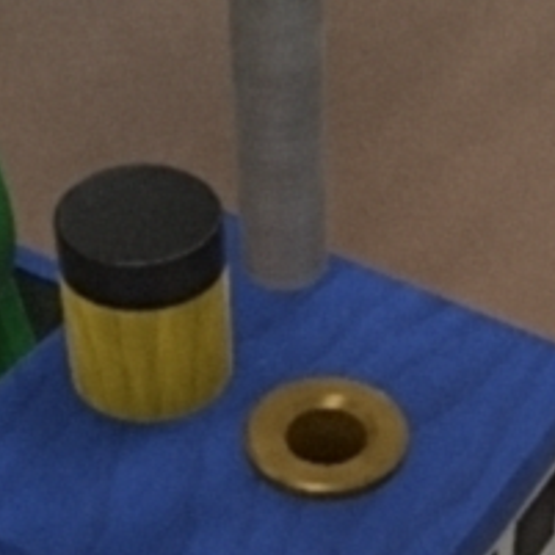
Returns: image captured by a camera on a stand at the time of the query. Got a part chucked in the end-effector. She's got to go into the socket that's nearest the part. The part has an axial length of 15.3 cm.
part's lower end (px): (285, 278)
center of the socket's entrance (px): (326, 429)
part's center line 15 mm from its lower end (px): (280, 144)
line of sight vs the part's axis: 51 degrees
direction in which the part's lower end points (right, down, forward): [-0.05, 0.72, 0.69]
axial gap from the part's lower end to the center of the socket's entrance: 22.2 mm
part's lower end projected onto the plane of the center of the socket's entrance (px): (287, 447)

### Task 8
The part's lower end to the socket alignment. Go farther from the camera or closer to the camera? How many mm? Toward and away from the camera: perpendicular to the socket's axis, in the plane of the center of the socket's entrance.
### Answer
2.7 mm farther
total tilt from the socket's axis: 1 degree
